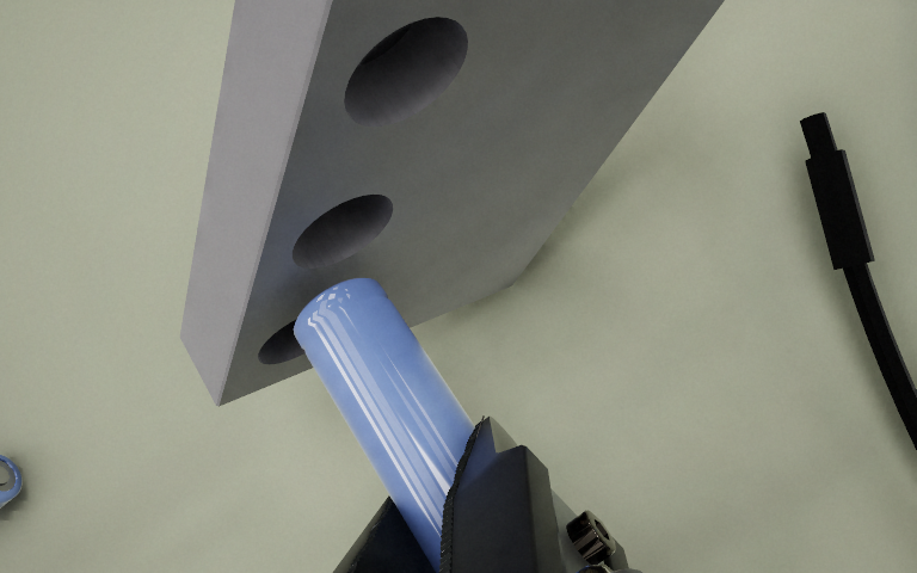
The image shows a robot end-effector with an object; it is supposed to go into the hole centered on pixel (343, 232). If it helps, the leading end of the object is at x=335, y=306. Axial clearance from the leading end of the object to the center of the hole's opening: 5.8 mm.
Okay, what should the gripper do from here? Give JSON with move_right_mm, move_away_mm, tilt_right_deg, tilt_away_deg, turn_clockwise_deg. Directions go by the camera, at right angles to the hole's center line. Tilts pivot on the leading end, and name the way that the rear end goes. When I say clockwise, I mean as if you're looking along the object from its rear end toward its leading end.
{"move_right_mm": 8.1, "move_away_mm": -12.5, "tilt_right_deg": -1, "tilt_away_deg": 4, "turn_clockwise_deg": 0}
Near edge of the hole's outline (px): x=330, y=208
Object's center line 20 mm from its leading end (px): x=391, y=395
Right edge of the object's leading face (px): x=377, y=280
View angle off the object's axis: 64.5 degrees
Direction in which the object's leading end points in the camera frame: [-0.54, -0.76, 0.37]
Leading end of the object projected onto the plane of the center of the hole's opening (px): x=320, y=281
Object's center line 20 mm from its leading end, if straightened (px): x=391, y=397
